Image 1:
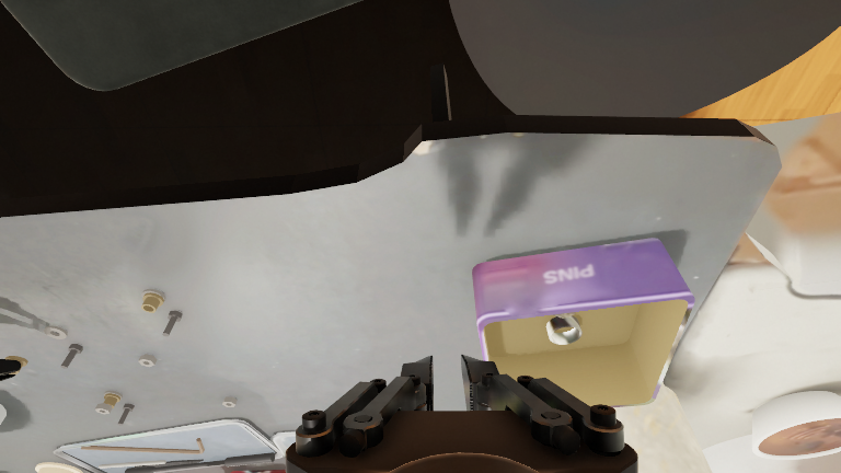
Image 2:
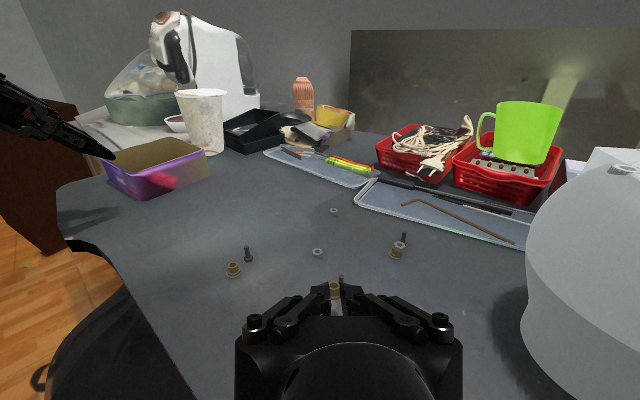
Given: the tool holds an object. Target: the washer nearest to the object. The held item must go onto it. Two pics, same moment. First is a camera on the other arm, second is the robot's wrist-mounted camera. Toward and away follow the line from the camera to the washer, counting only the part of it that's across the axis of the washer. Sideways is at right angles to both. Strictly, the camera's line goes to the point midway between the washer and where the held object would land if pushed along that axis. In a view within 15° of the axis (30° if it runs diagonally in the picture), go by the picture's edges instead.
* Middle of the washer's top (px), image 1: [55, 333]
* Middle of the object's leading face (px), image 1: [16, 360]
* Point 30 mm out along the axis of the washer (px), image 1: [30, 367]
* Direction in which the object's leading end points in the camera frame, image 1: [-0.09, -0.73, 0.67]
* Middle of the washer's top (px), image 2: [328, 304]
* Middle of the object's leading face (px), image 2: [333, 294]
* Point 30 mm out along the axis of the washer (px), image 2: [328, 281]
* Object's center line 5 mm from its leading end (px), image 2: [333, 289]
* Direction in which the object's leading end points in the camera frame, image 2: [0.01, 0.92, 0.40]
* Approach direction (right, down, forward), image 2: [0.01, 0.86, 0.51]
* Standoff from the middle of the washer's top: 27 mm
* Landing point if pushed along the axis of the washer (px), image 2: [333, 314]
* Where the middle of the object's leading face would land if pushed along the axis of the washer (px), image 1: [39, 330]
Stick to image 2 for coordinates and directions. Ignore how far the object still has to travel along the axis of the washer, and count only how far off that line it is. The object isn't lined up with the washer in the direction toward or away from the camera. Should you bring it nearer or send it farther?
Farther
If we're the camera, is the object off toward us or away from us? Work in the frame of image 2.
toward us
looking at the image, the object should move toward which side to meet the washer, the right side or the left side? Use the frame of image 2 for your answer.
the left side
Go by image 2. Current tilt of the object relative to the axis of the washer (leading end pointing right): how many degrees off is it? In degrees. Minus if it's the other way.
0.5
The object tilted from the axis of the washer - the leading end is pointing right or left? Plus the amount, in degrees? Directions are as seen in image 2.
0.5° right
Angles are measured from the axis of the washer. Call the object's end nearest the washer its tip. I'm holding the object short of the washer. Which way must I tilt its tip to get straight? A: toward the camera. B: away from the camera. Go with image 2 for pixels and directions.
B
